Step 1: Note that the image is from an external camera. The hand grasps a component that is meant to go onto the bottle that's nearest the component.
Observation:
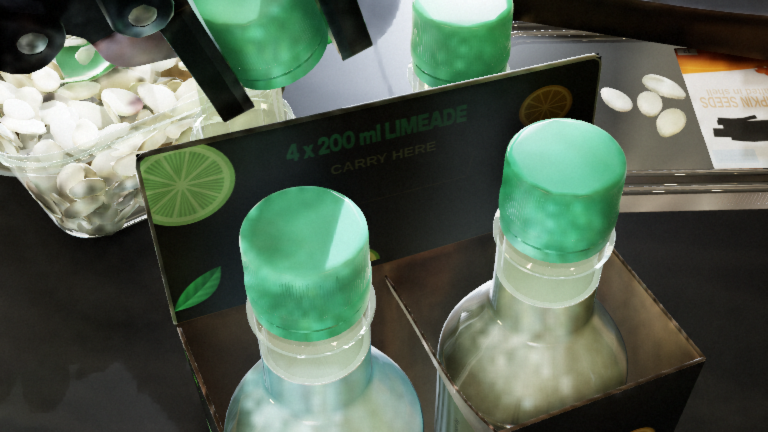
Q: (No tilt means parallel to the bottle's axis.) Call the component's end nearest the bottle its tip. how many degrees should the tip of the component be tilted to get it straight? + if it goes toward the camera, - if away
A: +10°

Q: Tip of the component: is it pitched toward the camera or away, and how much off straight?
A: Away, 10°

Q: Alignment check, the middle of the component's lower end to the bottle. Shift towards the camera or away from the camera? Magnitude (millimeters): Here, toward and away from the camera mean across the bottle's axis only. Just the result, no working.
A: away, 5.1 mm

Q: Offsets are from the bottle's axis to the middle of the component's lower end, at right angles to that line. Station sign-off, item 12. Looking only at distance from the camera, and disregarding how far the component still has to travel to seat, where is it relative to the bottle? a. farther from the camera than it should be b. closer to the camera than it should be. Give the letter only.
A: b

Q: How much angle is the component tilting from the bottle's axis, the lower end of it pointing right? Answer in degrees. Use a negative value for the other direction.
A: 14

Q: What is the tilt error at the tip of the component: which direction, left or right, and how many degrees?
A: Right, 14°

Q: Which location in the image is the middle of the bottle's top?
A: (235, 71)

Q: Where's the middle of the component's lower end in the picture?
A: (274, 45)

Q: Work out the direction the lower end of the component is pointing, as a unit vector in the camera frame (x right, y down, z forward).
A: [0.22, 0.50, 0.84]

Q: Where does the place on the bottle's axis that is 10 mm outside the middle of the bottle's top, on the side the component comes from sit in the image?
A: (230, 35)

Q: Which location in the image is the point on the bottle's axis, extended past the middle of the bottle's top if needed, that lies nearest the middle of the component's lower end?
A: (230, 36)

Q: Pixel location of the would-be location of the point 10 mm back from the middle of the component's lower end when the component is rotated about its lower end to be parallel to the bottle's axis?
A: (270, 7)

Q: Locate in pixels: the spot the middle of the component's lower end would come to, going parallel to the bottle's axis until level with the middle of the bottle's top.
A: (278, 80)
